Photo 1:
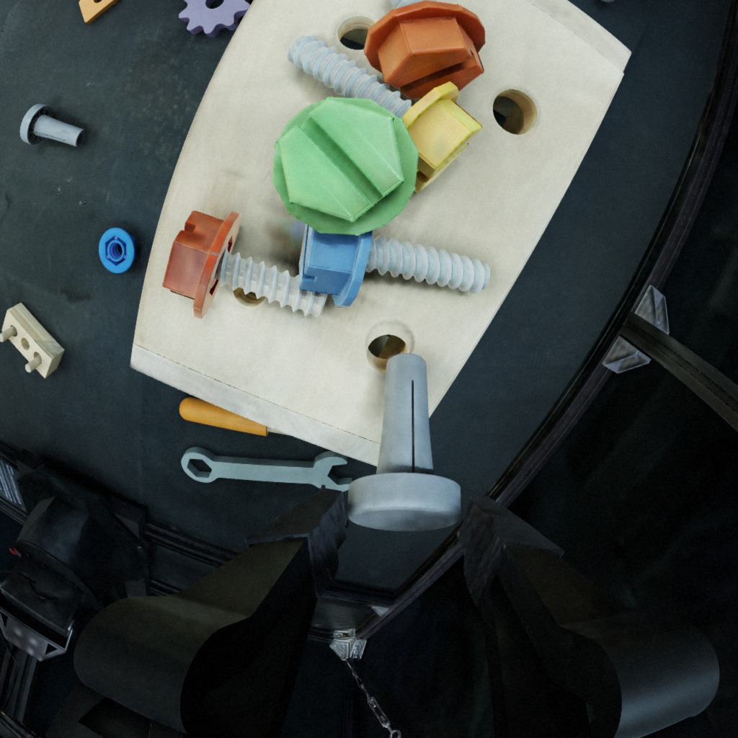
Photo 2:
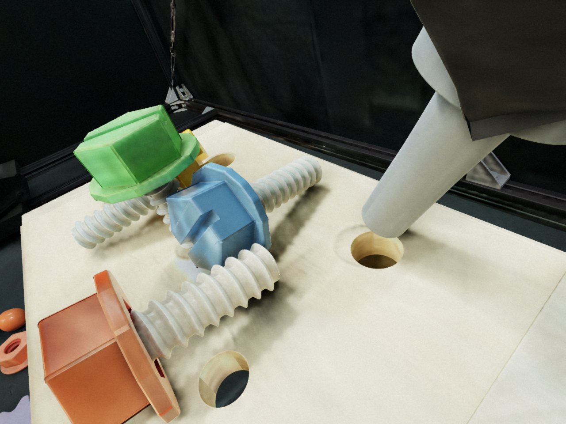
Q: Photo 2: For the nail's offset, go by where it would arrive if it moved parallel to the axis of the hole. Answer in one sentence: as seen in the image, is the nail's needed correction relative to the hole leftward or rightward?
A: Its needed correction is leftward.

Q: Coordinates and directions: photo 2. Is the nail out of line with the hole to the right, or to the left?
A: right

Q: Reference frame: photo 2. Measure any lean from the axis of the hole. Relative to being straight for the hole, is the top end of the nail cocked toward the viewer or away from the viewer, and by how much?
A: Toward the viewer, 10.5°

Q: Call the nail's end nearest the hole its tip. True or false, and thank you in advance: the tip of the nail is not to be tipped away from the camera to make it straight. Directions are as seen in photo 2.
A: True

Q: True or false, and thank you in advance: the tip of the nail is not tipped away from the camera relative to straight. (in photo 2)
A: False

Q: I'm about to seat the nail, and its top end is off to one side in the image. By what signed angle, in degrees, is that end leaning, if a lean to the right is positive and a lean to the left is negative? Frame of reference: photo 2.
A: 25.6°

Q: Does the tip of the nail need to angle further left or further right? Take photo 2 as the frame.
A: Further right

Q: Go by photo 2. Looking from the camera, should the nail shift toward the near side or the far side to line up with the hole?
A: Near side

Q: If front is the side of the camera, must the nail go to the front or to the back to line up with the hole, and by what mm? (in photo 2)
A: To the front, 6 mm.
